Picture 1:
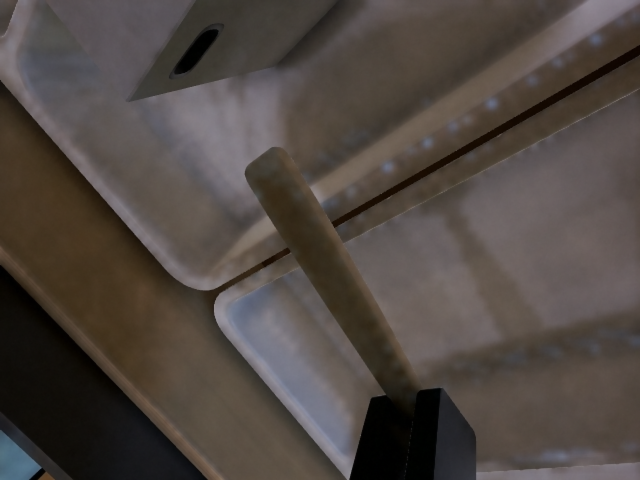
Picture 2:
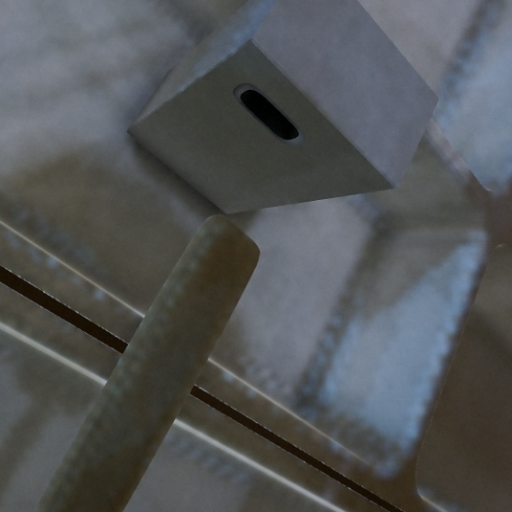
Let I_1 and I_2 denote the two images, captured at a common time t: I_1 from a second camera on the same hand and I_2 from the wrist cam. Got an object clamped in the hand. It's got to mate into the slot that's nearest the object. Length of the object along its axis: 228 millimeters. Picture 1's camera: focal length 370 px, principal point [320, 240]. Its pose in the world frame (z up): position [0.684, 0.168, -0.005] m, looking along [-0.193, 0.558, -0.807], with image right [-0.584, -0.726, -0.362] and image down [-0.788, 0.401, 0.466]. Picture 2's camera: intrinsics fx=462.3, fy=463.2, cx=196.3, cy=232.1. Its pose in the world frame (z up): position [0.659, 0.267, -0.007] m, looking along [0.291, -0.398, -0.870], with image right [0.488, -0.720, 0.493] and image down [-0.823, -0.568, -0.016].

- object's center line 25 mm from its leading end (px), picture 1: [310, 238]
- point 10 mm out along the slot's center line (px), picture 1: [220, 86]
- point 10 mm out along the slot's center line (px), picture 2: [250, 148]
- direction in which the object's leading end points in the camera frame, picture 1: [-0.51, -0.84, -0.16]
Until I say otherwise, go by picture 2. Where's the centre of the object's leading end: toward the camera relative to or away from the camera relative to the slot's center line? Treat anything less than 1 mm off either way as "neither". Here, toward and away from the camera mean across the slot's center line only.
toward
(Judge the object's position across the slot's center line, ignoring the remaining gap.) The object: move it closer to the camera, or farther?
Farther
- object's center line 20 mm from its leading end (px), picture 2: [190, 313]
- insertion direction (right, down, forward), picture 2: [0.49, -0.82, 0.29]
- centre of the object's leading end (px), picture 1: [260, 156]
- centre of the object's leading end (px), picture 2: [238, 229]
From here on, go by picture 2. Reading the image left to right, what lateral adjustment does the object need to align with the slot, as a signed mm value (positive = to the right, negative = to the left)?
-6.5 mm
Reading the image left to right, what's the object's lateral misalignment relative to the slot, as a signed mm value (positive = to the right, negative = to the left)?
+6.5 mm
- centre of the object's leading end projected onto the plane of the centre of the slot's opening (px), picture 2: [302, 115]
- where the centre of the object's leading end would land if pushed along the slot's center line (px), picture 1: [179, 46]
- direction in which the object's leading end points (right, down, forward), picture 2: [0.48, -0.79, 0.38]
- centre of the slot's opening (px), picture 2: [269, 115]
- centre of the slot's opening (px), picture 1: [195, 52]
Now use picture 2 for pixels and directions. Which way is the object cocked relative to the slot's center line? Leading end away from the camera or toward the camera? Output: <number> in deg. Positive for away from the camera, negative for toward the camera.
5
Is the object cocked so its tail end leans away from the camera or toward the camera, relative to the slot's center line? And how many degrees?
5° toward
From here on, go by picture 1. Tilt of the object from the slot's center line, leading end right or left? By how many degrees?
5° right
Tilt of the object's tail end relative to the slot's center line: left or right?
left
